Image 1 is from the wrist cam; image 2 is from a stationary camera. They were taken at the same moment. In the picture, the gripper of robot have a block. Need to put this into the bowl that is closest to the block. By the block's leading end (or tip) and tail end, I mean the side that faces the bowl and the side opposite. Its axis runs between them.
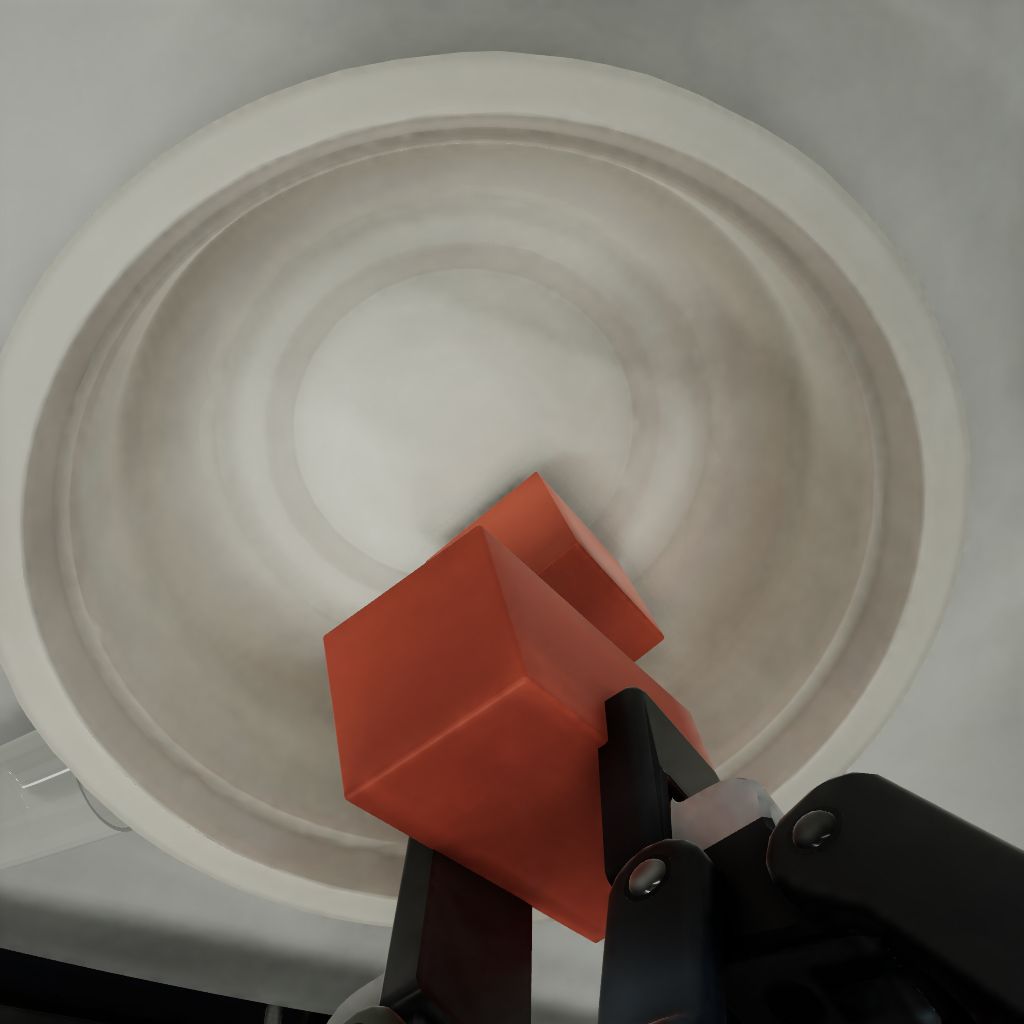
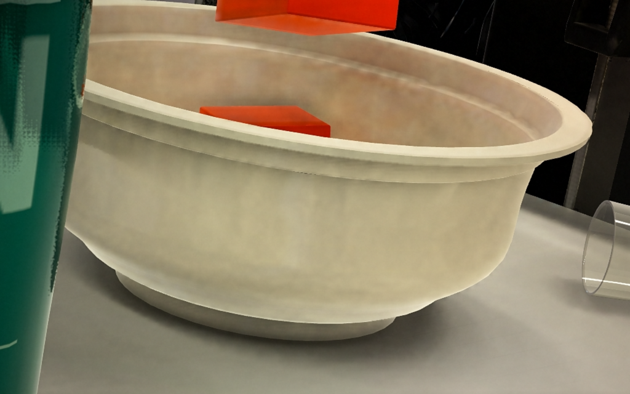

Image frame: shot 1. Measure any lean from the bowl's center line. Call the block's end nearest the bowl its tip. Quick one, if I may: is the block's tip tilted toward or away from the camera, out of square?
Toward

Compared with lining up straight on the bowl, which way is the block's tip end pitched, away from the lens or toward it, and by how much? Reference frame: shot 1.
Toward the lens, 13°

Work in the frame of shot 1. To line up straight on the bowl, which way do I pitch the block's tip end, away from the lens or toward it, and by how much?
Away from the lens, 13°

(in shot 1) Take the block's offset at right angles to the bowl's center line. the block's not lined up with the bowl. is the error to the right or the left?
to the right

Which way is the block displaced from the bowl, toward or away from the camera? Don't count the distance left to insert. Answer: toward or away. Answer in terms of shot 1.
away

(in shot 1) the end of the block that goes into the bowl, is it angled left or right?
left

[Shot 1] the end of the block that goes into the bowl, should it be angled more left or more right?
right

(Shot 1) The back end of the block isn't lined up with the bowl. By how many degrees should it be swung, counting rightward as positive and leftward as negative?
-5°
